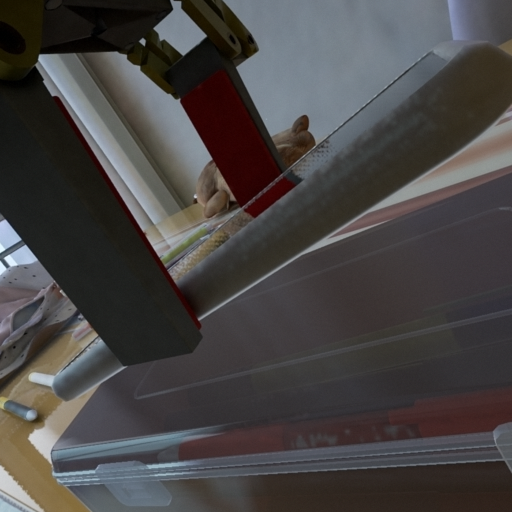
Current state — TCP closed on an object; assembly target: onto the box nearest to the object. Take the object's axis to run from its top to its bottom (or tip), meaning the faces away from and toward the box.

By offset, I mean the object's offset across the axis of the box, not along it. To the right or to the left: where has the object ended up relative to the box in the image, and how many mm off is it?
To the left, 5.6 mm

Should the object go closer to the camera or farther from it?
Closer

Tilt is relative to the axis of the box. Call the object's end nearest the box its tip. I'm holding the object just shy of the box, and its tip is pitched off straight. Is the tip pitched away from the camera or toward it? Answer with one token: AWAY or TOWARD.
TOWARD

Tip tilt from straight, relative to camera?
10° toward the camera.

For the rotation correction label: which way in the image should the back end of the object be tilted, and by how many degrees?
Right, 8°

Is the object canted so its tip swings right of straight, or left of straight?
Right

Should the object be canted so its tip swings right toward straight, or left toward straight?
Left
